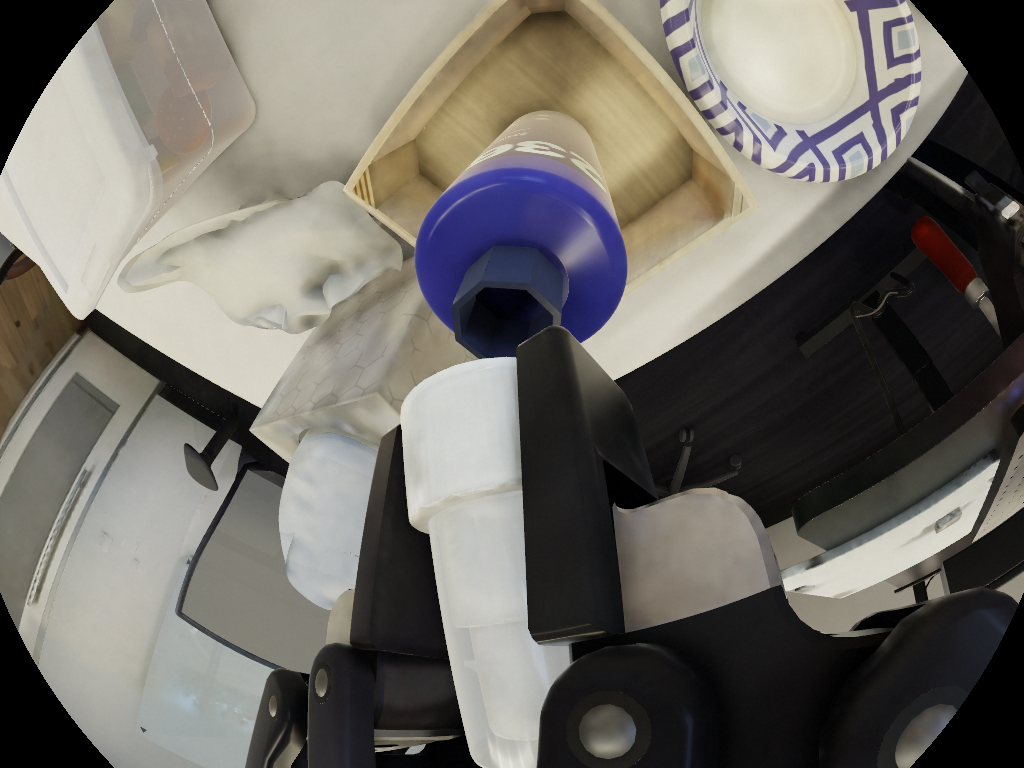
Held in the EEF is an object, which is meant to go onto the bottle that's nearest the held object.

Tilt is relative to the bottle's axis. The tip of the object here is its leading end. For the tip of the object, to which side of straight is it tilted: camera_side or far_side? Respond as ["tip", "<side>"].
["tip", "camera_side"]
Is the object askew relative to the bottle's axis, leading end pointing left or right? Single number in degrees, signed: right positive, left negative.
-19
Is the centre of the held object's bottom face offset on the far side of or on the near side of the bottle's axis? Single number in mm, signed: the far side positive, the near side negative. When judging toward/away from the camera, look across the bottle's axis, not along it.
+1.7
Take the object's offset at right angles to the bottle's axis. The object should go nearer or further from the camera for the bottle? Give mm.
Nearer, 1.7 mm.
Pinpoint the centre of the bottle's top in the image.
(505, 328)
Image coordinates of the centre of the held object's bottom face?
(487, 410)
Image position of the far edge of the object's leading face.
(477, 448)
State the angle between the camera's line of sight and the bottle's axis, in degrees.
39
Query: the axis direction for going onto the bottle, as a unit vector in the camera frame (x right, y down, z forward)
[0.13, -0.72, 0.68]
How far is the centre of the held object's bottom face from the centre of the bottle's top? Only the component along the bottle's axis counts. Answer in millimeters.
19.1 mm
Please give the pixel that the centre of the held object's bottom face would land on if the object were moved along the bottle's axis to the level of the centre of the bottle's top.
(504, 334)
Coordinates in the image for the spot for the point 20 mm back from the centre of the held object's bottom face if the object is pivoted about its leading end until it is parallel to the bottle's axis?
(463, 527)
